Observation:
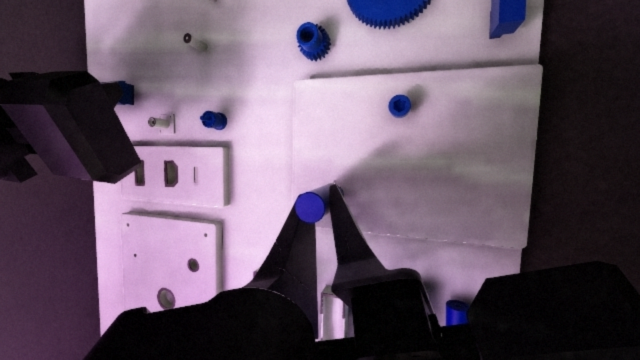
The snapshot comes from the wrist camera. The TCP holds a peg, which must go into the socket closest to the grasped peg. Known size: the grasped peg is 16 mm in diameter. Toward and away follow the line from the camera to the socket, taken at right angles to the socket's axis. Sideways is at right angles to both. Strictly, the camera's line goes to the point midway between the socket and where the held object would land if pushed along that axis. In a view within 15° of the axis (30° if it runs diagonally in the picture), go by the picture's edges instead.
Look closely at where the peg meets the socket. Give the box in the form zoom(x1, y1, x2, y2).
zoom(280, 150, 380, 250)
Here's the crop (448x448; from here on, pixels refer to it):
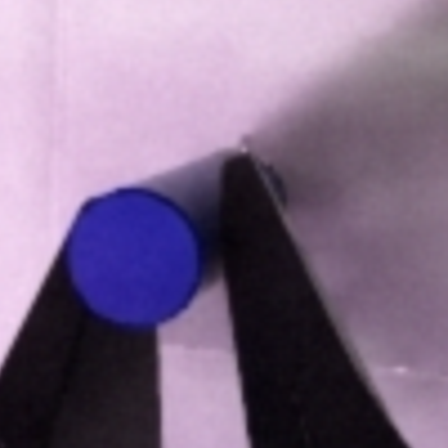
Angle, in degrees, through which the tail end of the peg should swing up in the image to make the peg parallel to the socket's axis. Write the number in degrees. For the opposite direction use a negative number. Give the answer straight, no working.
0.9
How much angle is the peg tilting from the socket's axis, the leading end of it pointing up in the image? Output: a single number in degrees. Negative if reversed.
0.9
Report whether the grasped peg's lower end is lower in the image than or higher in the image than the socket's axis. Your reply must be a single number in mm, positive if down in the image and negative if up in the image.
0.0
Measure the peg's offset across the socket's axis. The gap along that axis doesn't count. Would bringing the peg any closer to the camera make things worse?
Yes
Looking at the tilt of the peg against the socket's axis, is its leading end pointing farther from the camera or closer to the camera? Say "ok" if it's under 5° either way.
ok
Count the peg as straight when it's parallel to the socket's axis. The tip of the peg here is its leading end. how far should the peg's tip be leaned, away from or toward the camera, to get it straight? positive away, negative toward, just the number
-2.0°
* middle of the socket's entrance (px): (234, 202)
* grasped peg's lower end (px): (232, 202)
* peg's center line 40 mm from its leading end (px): (156, 245)
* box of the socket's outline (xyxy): [183, 149, 286, 254]
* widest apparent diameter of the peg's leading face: 107 px
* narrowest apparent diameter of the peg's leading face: 102 px
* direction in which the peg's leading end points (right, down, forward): [0.27, -0.08, 0.96]
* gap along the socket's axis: 8.5 mm
